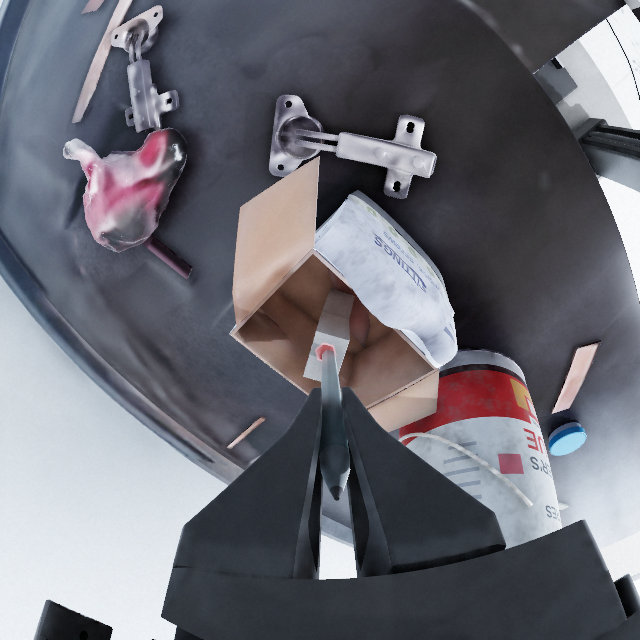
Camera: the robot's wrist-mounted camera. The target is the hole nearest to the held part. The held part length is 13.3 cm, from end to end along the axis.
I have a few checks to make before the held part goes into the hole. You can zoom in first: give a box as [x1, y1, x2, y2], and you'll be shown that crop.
[270, 300, 370, 400]
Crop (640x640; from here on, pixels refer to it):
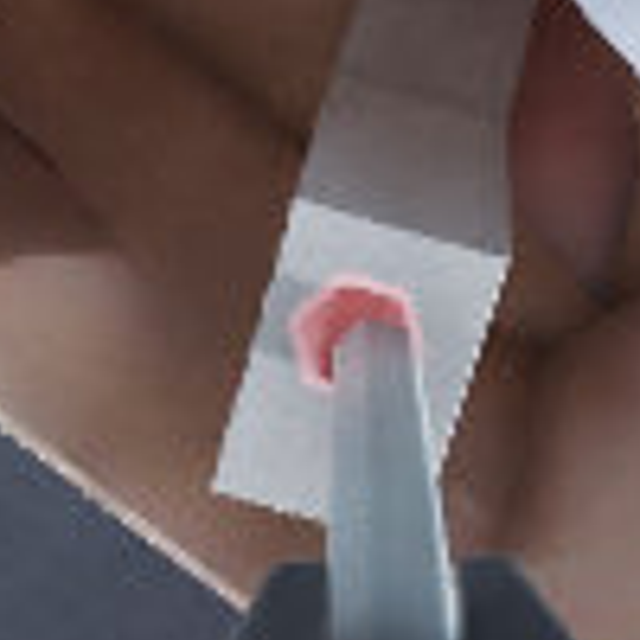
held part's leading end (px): [376, 359]
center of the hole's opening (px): [357, 338]
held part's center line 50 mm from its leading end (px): [386, 525]
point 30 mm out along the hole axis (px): [334, 471]
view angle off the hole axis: 22°
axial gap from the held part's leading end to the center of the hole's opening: 1 mm
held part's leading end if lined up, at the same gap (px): [356, 343]
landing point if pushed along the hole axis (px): [377, 354]
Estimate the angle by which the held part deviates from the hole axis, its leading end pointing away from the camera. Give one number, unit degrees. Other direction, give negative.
9
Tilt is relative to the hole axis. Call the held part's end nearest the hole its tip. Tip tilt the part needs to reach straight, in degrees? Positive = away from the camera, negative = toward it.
-9°
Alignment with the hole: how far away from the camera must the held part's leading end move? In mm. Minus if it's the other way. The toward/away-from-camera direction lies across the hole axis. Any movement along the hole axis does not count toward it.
-1
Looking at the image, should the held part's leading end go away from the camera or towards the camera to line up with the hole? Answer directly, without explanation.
towards
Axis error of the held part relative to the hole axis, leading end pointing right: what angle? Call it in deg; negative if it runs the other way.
-3
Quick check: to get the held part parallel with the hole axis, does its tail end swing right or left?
left
